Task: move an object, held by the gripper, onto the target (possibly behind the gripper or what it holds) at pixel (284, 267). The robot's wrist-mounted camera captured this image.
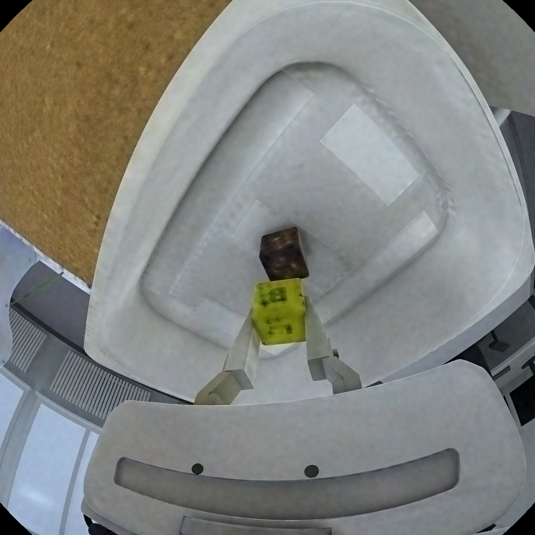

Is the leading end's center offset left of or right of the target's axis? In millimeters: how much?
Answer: Left, 3 mm
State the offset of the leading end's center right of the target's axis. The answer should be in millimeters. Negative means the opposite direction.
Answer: -3
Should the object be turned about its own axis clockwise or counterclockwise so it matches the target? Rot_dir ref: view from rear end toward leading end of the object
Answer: Counterclockwise
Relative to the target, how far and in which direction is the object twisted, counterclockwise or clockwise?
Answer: It's twisted 9° clockwise.
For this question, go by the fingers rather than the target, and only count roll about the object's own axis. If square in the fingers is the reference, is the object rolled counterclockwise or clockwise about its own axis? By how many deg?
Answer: Clockwise, 6°
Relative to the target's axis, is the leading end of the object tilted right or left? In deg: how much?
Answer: Left, 1°
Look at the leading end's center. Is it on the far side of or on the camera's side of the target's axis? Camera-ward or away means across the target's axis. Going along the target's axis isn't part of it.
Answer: Far side
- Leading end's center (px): (281,296)
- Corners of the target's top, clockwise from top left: (258,257), (298,246), (309,277), (272,286)
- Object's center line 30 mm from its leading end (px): (281,323)
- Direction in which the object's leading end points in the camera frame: [0.03, -0.59, 0.81]
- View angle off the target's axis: 37°
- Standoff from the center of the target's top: 24 mm
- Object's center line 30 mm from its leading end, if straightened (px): (281,324)
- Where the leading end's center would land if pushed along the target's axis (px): (281,277)
